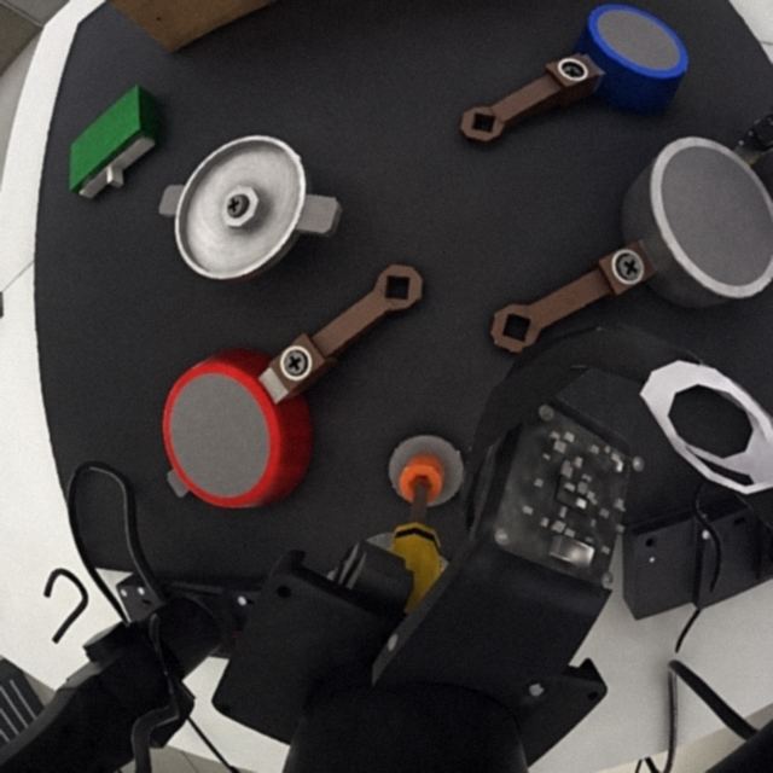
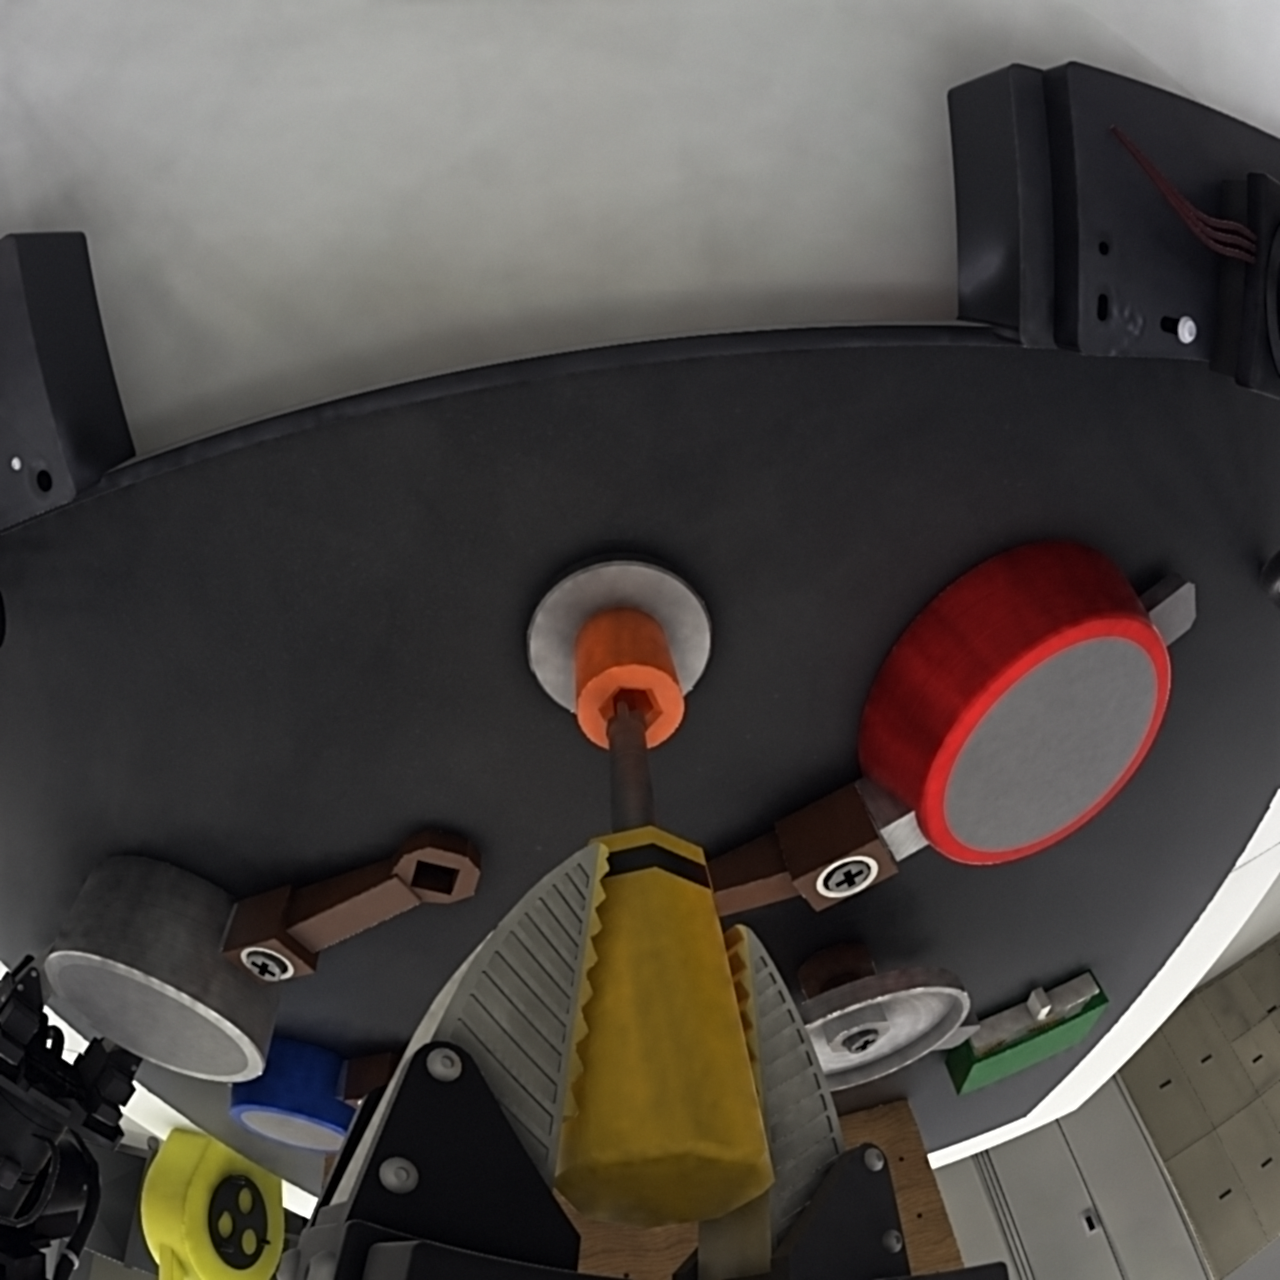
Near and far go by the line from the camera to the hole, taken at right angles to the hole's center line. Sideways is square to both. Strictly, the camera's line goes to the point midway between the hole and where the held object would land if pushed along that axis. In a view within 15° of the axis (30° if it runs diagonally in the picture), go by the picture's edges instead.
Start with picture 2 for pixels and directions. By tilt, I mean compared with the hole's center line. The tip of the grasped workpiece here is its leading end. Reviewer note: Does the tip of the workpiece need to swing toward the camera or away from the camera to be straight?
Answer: The tip needs to swing 10° toward the camera.

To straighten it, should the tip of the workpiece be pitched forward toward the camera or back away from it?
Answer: The tip should be pitched forward toward the camera.

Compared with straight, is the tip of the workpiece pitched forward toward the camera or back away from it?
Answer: The tip is pitched back away from the camera.

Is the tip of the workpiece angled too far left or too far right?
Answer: Too far right

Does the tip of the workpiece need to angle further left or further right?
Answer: Further left

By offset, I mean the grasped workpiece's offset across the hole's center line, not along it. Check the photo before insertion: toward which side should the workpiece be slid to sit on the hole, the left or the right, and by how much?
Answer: The right, 2 mm

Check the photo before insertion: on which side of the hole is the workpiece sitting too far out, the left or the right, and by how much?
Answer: The left, 2 mm

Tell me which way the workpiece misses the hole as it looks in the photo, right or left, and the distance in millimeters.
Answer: Left, 2 millimeters
